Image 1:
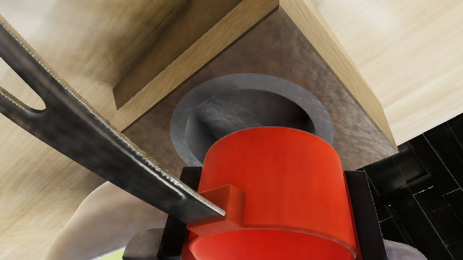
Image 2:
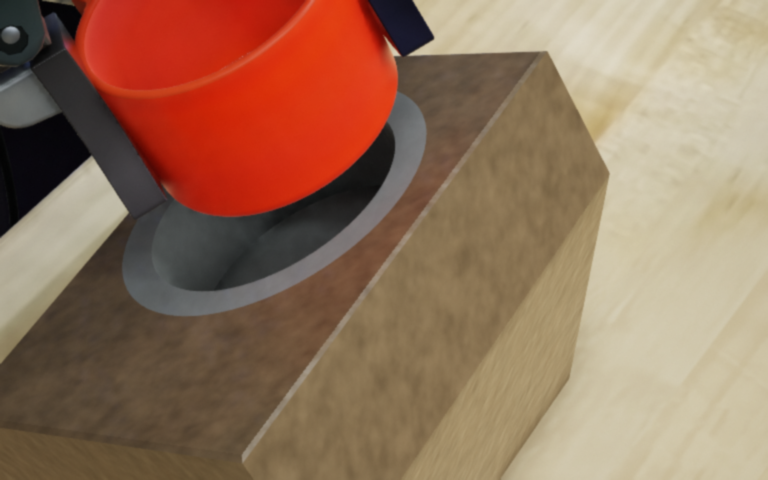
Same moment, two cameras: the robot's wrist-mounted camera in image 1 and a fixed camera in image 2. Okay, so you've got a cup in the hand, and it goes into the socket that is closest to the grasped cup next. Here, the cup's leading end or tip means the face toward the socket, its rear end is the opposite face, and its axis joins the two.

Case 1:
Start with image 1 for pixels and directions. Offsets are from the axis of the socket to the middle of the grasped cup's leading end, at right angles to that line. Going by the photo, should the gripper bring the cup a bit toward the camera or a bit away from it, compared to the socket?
A bit away from the camera, 0.7 mm.
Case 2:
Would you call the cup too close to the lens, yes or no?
Yes
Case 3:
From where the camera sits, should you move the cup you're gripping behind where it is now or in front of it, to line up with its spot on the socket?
Behind
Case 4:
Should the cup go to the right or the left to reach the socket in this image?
The left
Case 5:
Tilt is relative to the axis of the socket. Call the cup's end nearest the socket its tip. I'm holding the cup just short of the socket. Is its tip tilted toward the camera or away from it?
Toward the camera.
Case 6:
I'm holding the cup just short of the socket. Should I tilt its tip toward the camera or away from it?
Away from the camera.
